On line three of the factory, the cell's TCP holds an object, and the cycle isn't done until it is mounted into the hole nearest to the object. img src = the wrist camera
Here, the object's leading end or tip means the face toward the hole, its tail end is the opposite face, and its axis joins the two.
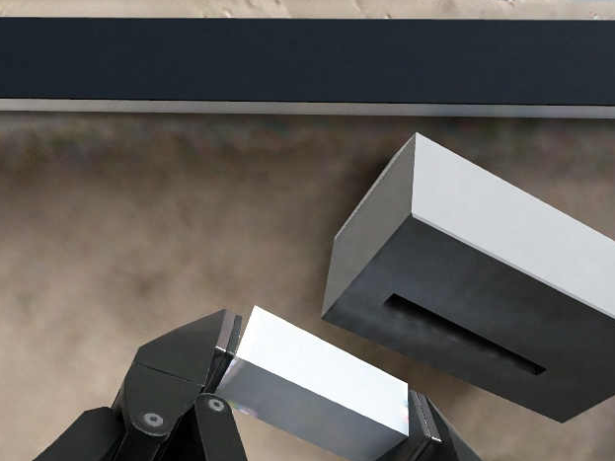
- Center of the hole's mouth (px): (469, 336)
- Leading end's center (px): (333, 346)
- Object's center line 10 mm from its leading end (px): (328, 372)
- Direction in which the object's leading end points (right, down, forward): [0.15, -0.66, 0.73]
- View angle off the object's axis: 43°
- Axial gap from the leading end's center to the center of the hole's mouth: 11.8 mm
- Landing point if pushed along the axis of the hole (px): (338, 313)
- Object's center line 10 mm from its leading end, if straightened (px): (328, 376)
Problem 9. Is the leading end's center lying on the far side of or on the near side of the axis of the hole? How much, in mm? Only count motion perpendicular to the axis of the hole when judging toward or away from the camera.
6.9 mm to the near side
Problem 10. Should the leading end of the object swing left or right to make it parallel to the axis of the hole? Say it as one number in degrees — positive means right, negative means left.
0
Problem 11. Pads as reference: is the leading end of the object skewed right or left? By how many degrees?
1° right
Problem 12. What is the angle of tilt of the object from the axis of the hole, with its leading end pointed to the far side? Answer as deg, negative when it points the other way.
+9
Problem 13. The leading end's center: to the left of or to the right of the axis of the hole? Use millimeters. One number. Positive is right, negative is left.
-36.4
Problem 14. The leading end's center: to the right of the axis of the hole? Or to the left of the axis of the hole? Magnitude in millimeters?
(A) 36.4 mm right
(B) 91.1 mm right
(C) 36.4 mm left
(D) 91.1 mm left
C
